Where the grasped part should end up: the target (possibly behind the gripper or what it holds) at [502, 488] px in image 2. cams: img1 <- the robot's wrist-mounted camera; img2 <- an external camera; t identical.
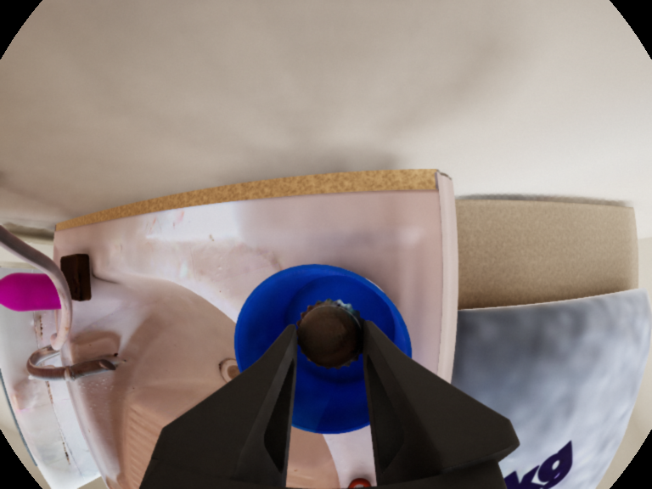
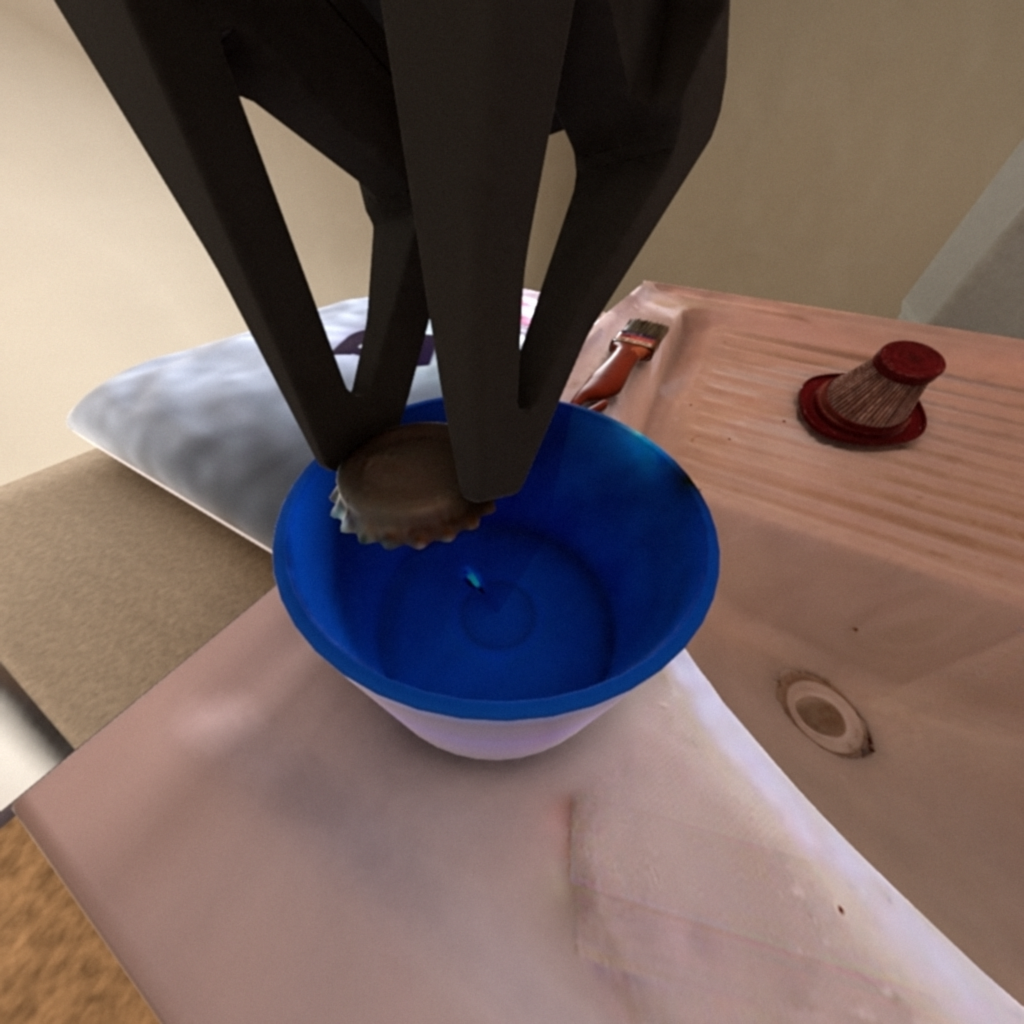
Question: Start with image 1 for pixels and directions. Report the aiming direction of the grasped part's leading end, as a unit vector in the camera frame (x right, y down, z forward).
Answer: [0.19, 0.11, 0.98]

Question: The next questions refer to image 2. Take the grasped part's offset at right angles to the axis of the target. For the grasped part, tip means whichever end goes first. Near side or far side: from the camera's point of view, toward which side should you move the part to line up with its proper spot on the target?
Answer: Far side

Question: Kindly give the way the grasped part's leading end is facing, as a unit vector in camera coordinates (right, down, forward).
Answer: [0.01, 0.70, 0.71]

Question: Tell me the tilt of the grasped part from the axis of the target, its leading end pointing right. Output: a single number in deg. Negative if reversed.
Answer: 3

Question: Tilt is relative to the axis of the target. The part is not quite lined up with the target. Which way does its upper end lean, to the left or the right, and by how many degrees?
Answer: To the left, 3°

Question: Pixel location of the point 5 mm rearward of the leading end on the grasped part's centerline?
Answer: (415, 462)

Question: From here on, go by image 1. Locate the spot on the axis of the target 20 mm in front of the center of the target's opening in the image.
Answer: (302, 373)

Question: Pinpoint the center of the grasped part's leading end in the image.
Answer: (331, 335)

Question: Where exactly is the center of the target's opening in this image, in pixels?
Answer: (314, 358)

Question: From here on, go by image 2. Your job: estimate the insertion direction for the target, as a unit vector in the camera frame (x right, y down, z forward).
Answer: [-0.04, 0.70, 0.71]

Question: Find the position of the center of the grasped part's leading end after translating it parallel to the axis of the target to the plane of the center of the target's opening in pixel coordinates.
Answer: (426, 513)

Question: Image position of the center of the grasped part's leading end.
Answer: (420, 482)

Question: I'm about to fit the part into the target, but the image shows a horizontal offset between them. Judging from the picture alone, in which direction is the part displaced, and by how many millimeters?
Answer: Left, 17 mm.

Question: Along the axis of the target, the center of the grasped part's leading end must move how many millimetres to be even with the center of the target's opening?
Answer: 9 mm

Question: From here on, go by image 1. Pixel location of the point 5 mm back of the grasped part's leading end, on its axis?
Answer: (329, 337)

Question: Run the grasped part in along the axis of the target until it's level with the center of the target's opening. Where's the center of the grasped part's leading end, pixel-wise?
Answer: (334, 330)

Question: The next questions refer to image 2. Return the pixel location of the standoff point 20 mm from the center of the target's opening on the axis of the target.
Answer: (505, 410)

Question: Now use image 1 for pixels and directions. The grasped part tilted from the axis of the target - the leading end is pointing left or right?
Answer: Left

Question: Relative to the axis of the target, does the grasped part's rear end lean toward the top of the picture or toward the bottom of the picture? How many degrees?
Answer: Up, 1°
